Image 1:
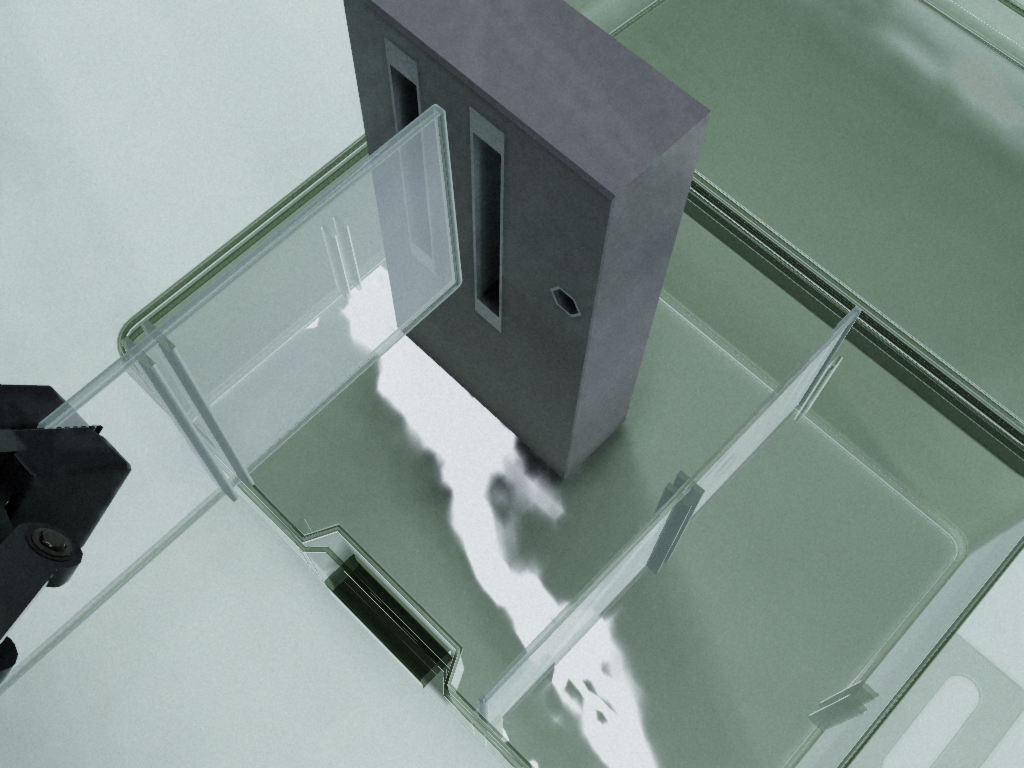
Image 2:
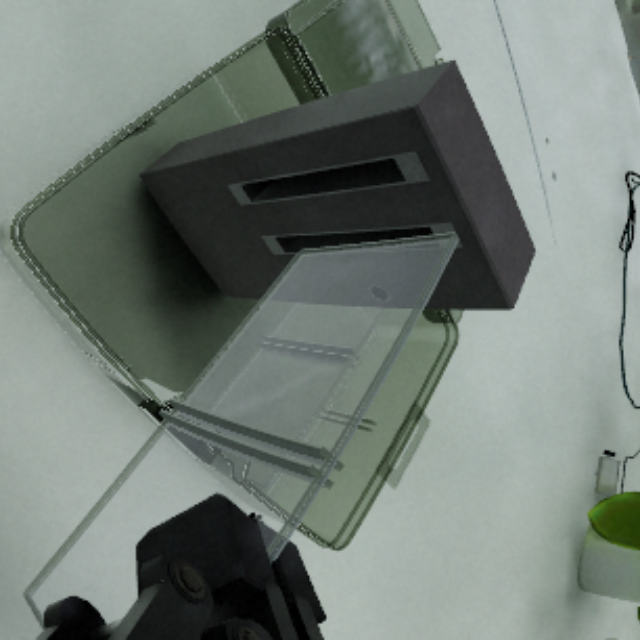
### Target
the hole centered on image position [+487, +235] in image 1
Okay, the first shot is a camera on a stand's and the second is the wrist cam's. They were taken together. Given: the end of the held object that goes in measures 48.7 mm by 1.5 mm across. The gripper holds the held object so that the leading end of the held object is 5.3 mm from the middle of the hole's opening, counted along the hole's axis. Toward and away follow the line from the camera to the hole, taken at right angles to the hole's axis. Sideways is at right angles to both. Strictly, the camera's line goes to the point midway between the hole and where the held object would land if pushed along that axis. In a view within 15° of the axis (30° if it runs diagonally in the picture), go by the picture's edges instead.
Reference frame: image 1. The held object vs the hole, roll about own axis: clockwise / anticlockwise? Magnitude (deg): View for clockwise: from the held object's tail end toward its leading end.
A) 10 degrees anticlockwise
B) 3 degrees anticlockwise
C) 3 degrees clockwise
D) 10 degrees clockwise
B
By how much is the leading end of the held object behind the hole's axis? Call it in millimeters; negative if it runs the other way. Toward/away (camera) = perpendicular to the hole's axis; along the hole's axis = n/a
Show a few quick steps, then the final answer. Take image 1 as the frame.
Image 1: leading end at (451, 202), hole at (487, 235)
Image 2: leading end at (370, 244), hole at (347, 242)
Let g be the gap along the axis, d the offset away from image 1's camera, and s the offset downward in image 1
s ≈ -8.1 mm
In image 1 it looks 1.0 mm out along the axis: 0.93 g + 0.37 d + 0.01 s = 1.0
In image 2 it looks 4.6 mm across the axis (right is positive): -0.87 d + 0.5 s = 4.6
Solving: g = 5.1 mm, d = -9.9 mm
Answer: -9.9
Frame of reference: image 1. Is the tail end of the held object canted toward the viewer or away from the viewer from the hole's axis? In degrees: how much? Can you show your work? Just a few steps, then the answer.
If it were straight, the held object would be seen about 68° from end-on
It's seen about 67° from end-on
Its tail end leans 68 - 67 = 1° toward the viewer, so its leading end points away from the viewer
Answer: Toward, 1 degree
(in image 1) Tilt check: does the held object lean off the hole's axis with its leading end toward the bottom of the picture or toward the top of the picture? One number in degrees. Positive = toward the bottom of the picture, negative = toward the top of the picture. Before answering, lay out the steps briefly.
Leading end at (451, 202)
50 mm back along its center line: (218, 402)
If it were straight, that would be at (215, 400)
The difference has a component of 3.4 px toward the bottom of the picture
At about 6.7 px/mm, that's 3.4 / 6.7 = 0.5 mm
Its tail end leans asin(0.5 / 50) = 1° that way, so its leading end points toward the top of the picture
Answer: -1
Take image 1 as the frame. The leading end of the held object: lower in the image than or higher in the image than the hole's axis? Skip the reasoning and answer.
Higher
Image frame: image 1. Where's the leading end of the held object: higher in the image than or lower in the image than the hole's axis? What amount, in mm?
Higher, 8.1 mm
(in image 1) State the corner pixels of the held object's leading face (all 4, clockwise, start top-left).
(437, 100), (444, 106), (462, 284), (456, 279)
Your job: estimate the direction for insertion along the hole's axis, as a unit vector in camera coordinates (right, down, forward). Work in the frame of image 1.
[0.70, -0.65, 0.31]
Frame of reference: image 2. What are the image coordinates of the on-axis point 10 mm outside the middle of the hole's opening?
(327, 268)
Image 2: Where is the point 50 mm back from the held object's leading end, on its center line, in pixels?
(248, 420)
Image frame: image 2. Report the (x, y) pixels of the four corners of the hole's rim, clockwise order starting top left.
(274, 237), (429, 226), (440, 246), (285, 252)
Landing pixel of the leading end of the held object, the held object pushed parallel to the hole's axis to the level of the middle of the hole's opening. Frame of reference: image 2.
(380, 230)
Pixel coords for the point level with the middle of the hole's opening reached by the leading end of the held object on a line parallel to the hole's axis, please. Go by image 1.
(474, 184)
